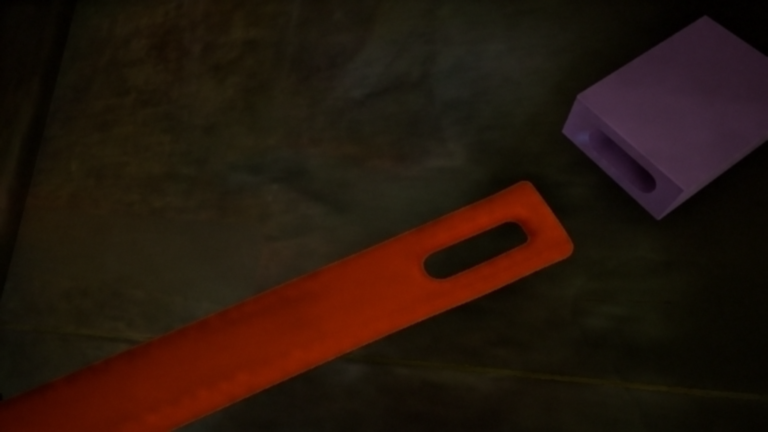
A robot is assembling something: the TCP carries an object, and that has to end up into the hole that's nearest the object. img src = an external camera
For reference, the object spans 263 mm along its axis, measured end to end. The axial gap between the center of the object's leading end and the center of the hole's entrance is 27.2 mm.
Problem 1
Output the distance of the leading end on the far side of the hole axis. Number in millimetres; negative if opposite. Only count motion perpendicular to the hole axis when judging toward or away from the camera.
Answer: -5

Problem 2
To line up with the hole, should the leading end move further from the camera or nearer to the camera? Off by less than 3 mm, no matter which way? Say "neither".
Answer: further

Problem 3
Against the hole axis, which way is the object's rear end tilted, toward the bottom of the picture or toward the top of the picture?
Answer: up

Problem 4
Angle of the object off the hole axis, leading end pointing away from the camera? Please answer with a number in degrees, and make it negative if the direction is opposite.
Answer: -3

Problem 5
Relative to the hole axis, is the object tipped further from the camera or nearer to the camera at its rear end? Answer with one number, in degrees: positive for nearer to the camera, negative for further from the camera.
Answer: -3
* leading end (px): (551, 214)
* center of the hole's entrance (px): (620, 160)
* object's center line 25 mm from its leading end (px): (456, 255)
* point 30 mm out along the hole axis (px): (532, 221)
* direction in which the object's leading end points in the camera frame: [0.92, -0.37, 0.14]
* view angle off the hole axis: 53°
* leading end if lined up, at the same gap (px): (540, 215)
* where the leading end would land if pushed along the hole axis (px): (633, 158)
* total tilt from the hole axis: 11°
